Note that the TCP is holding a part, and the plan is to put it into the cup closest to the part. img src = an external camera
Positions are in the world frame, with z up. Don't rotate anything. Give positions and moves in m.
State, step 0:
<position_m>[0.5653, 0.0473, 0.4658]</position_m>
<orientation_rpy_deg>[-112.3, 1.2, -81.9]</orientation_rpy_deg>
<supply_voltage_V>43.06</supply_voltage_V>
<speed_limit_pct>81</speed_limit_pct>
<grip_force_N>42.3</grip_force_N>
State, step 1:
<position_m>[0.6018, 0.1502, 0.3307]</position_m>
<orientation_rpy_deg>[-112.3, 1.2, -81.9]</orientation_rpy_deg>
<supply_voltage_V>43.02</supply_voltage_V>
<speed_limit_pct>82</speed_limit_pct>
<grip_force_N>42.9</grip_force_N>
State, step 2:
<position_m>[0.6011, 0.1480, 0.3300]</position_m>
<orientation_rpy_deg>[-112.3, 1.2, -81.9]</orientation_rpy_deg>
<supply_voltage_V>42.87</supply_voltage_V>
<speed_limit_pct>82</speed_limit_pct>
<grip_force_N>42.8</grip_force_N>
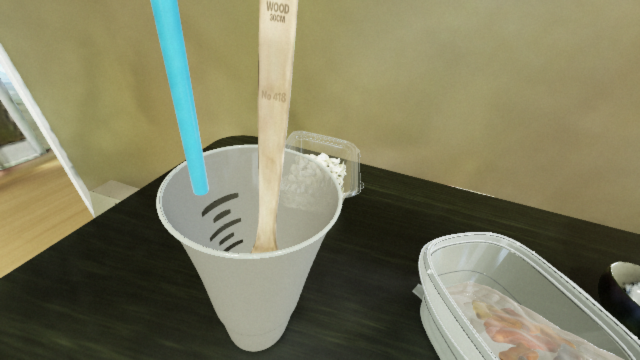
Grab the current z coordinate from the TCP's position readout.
0.3300 m

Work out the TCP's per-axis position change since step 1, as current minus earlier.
[-0.0007, -0.0022, -0.0007]

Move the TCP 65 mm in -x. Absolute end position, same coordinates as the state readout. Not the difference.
[0.5361, 0.1480, 0.3300]

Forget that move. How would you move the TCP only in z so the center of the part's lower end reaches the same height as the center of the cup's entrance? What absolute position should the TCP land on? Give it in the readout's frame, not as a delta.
[0.6011, 0.1480, 0.3282]
